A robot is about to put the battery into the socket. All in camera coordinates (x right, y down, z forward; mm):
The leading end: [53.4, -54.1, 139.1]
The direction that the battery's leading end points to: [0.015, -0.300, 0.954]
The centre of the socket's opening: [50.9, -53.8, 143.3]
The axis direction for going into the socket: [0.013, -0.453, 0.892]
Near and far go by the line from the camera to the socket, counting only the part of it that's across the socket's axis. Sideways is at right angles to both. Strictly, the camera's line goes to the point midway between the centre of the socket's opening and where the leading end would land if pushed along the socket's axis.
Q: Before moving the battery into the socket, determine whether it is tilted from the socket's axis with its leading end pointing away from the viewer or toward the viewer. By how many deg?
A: away, 3.0°
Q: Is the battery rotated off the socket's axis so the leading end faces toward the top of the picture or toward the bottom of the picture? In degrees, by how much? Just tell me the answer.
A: down, 9.0°
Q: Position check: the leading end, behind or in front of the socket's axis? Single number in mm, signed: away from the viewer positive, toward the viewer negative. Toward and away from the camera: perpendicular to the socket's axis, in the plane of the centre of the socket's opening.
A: 2
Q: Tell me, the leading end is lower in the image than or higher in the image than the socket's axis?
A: higher
